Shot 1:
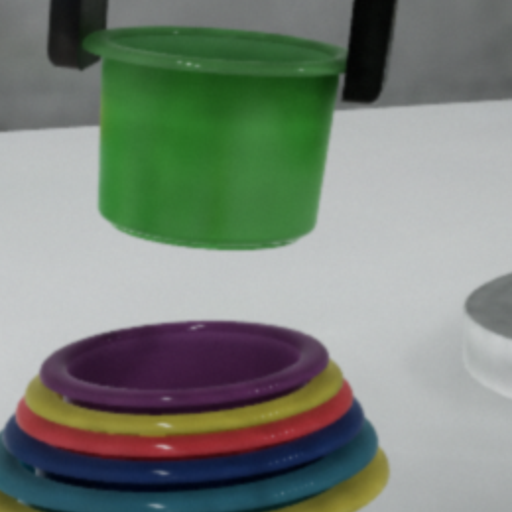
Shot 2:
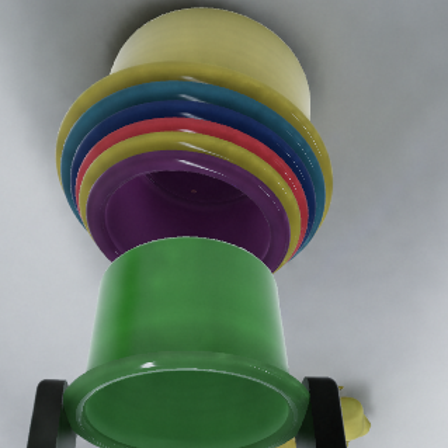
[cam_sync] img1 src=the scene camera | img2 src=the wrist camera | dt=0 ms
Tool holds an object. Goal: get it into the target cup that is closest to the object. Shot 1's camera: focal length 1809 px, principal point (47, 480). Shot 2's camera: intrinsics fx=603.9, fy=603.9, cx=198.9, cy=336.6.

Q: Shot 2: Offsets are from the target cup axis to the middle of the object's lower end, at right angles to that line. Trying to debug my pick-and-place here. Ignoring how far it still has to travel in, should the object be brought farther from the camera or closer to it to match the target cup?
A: Farther
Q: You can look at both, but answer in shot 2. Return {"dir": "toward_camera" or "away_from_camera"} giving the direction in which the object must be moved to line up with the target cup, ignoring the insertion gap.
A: {"dir": "away_from_camera"}
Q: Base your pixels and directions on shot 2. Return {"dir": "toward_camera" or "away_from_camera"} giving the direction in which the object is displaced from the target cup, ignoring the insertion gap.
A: {"dir": "toward_camera"}
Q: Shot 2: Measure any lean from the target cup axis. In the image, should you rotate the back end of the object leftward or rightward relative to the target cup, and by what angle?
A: Leftward, 8°
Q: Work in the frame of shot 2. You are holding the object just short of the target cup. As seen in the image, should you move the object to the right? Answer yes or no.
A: No
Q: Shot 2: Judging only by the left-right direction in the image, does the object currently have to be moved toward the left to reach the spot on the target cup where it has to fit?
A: Yes
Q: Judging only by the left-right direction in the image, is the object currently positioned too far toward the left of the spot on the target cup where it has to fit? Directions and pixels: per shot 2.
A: No
